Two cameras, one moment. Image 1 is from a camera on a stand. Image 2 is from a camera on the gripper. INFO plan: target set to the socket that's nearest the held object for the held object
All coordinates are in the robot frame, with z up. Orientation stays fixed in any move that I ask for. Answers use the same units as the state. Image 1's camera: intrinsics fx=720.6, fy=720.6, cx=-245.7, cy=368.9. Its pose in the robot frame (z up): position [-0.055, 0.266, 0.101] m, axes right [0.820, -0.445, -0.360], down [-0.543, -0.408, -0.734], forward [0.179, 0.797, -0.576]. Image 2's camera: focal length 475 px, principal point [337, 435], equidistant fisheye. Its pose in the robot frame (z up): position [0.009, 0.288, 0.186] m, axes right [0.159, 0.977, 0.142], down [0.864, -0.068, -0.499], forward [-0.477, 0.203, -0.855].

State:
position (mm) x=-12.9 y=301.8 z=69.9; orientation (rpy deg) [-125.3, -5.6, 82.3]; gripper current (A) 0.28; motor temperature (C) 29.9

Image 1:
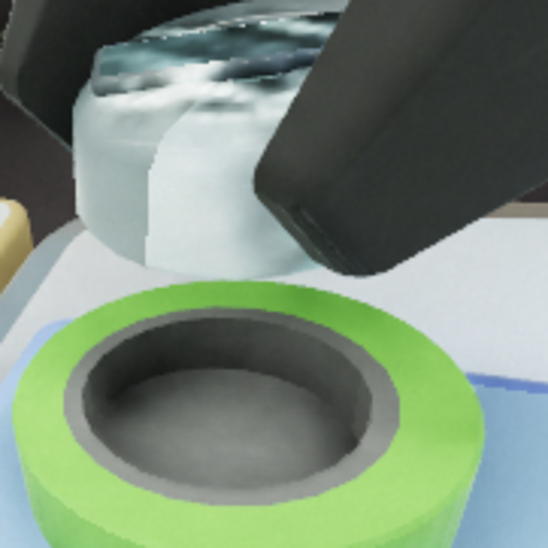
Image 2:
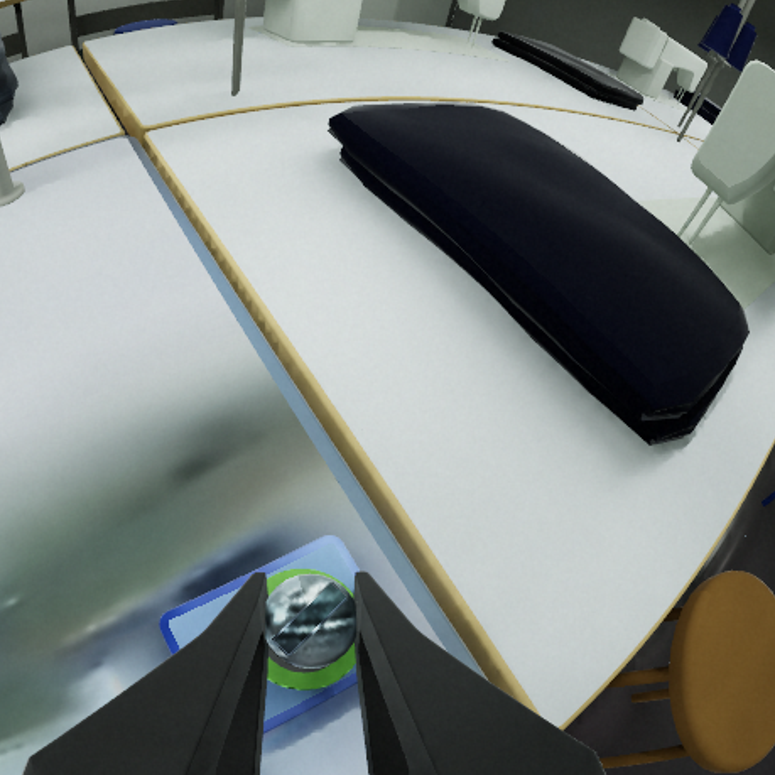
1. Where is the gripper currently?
x=-12.9 y=301.8 z=69.9
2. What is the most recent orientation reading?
[-125.3, -5.6, 82.3]
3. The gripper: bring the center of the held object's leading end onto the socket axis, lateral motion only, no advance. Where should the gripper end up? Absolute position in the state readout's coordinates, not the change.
x=-14.6 y=301.9 z=69.9
